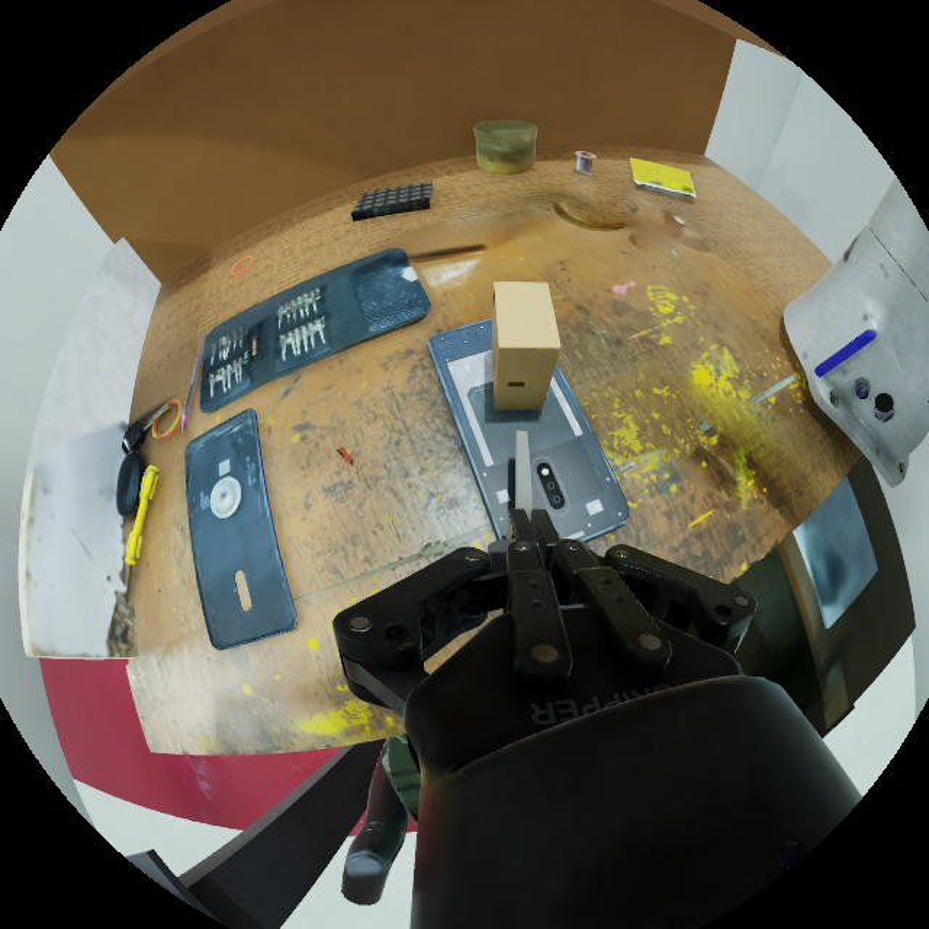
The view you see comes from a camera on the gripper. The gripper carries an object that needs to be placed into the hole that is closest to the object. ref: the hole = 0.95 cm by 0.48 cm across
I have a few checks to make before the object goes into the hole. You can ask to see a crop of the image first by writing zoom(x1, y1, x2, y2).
zoom(440, 330, 590, 480)
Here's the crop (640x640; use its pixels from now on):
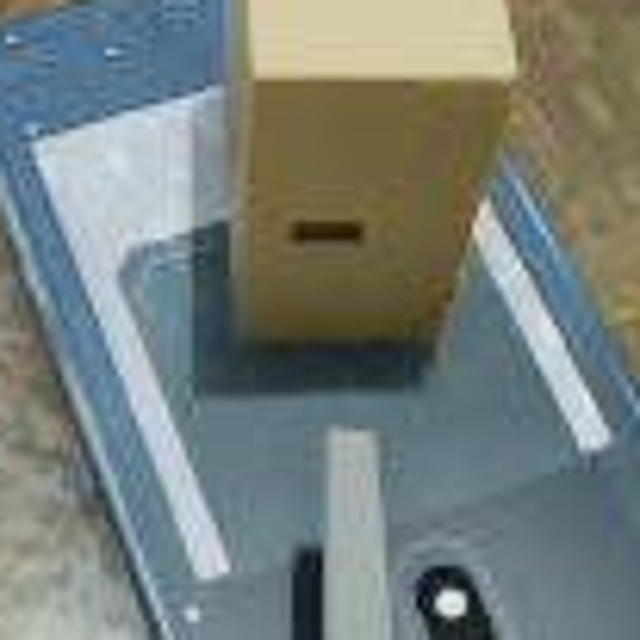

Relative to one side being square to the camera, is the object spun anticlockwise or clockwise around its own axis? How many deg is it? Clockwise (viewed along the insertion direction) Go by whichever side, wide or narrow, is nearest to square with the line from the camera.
Can't tell exactly from this view: somewhere between 60.0° clockwise and 12.0° clockwise. I'd look again from closer, or from another side.

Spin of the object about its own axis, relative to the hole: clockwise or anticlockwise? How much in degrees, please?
Can't tell exactly from this view: somewhere between 50.0° clockwise and 2.0° clockwise. A closer look or another angle would help.

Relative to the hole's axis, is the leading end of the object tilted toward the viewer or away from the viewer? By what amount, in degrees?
toward, 2.0°
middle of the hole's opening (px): (328, 232)
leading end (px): (349, 432)
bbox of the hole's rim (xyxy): [290, 222, 366, 243]
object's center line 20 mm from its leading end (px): (356, 587)
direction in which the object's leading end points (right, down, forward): [0.02, -0.95, 0.31]
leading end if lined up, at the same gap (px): (344, 425)
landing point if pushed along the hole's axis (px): (333, 241)
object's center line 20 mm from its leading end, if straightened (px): (360, 585)
